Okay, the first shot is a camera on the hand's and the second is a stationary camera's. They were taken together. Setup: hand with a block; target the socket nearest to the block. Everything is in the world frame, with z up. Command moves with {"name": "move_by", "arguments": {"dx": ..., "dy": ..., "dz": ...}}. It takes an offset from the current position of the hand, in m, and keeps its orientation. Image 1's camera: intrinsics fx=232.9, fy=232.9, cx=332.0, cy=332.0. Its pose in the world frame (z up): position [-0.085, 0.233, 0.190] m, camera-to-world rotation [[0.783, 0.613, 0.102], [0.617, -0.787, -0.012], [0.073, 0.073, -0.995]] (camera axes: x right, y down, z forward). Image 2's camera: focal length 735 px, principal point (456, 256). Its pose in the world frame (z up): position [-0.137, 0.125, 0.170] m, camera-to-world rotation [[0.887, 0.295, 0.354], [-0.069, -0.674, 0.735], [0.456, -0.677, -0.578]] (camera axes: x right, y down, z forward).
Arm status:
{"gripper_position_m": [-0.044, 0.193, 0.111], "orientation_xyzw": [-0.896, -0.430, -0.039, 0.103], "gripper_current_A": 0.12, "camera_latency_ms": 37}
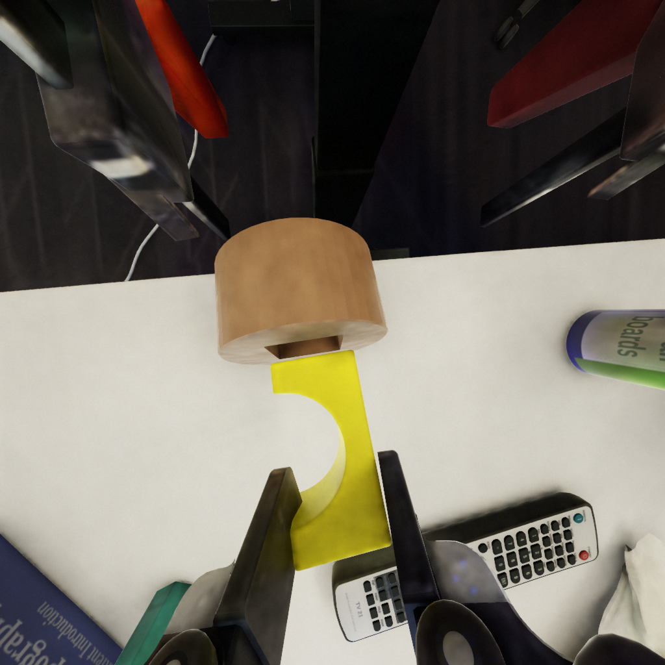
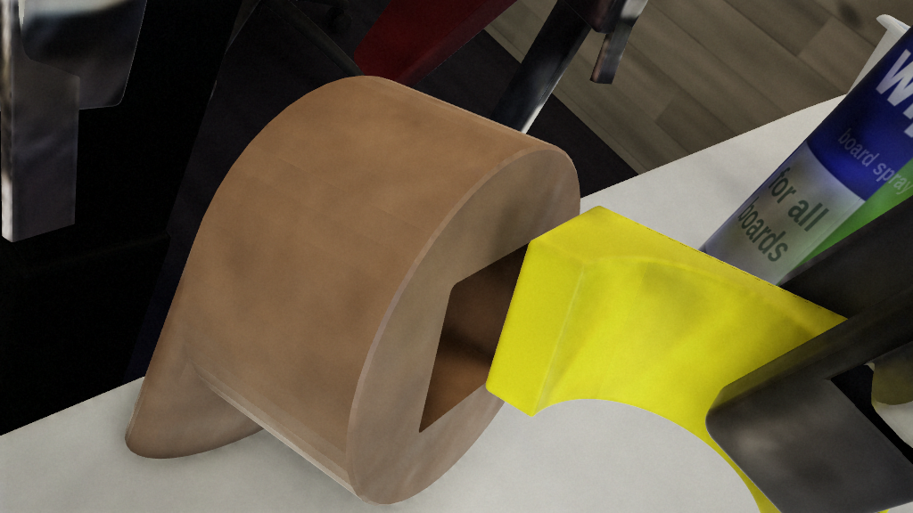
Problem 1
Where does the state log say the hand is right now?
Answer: [-0.044, 0.193, 0.111]
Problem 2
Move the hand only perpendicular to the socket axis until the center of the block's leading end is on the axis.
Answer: {"name": "move_by", "arguments": {"dx": 0.002, "dy": -0.004, "dz": -0.012}}
